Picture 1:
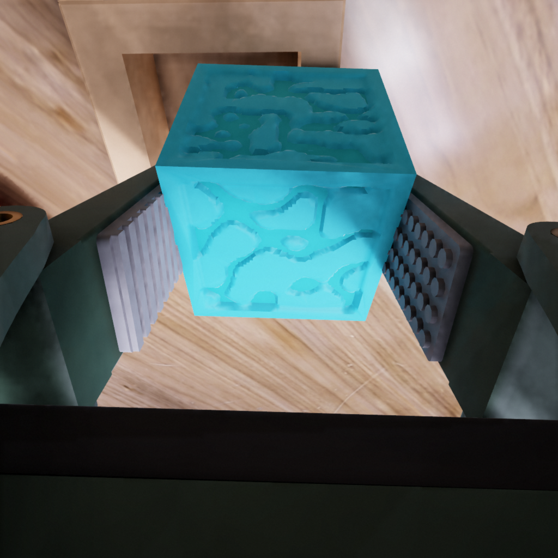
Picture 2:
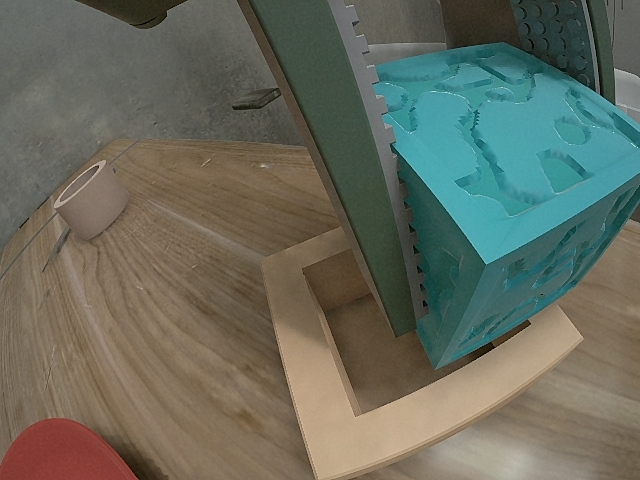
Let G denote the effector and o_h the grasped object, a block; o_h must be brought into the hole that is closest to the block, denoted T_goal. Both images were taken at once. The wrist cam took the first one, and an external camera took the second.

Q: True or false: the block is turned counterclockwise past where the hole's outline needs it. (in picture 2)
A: False
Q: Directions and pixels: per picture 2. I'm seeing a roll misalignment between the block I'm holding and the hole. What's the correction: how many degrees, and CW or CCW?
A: 2° CCW
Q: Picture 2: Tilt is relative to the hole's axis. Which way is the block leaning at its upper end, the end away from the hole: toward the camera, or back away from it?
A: Toward the camera
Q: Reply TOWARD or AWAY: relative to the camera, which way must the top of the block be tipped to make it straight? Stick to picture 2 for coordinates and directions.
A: AWAY
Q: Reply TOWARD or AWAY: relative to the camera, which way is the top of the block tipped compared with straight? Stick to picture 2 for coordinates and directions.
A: TOWARD
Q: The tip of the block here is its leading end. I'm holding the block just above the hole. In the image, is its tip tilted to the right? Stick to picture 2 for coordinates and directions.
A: No
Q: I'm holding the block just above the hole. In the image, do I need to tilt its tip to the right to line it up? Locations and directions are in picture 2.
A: Yes
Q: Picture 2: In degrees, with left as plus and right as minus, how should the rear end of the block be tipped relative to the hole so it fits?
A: +4°
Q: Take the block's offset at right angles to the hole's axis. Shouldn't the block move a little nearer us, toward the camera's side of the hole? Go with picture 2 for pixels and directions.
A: Yes
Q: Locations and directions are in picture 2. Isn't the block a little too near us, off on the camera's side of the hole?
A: No
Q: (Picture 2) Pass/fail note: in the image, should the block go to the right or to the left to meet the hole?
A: To the left
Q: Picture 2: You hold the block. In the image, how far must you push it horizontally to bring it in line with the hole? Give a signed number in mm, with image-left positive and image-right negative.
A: +17.7 mm
